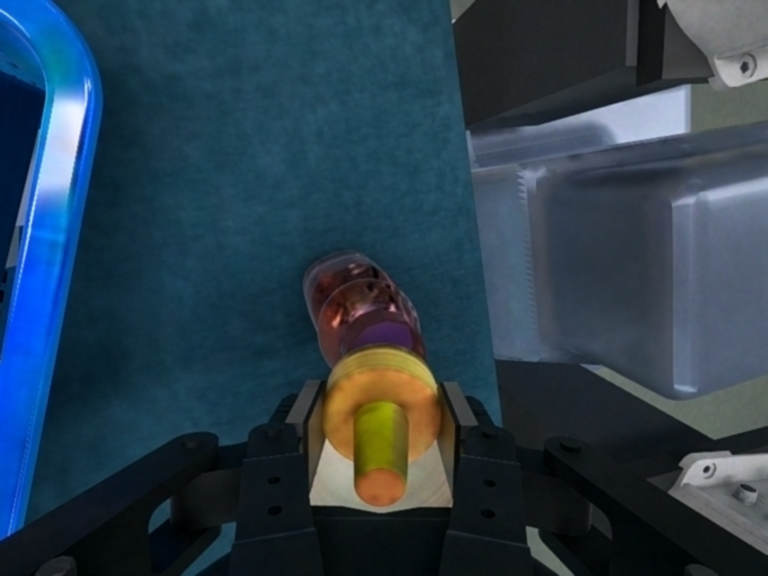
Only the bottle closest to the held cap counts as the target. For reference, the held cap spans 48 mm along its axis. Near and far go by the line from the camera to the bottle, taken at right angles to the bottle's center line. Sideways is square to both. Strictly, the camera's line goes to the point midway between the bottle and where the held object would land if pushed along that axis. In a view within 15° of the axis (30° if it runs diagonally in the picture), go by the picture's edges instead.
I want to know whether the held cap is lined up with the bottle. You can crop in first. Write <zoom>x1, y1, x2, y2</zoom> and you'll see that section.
<zoom>290, 300, 540, 550</zoom>
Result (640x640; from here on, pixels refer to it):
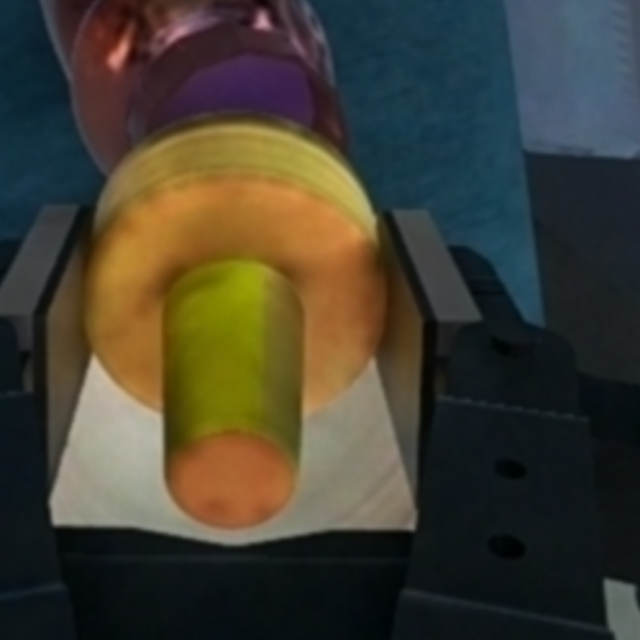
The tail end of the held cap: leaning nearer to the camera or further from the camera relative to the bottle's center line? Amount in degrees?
0 degrees
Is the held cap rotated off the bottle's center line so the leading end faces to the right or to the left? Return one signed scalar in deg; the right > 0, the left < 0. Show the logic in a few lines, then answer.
Leading end at (234, 230)
30 mm back along its center line: (232, 369)
If it were straight, that would be at (290, 336)
The difference has a component of 66.6 px to the left
At about 8.33 px/mm, that's 66.6 / 8.33 = 8.0 mm
Its tail end leans asin(8.0 / 30) = 15° that way, so its leading end points to the right
Answer: 15
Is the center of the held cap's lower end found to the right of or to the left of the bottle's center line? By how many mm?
left, 7.9 mm
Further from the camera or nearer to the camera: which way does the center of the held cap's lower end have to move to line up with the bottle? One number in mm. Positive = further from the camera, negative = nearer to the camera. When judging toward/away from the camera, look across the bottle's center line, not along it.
-1.8
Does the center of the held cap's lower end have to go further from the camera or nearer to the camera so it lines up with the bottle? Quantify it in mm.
nearer, 1.8 mm
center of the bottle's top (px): (246, 150)
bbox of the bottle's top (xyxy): [141, 48, 348, 250]
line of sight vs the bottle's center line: 25 degrees
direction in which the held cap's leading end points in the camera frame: [0.00, -0.34, 0.94]
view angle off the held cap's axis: 33 degrees
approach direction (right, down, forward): [-0.23, -0.20, 0.95]
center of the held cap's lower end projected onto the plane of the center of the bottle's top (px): (210, 184)
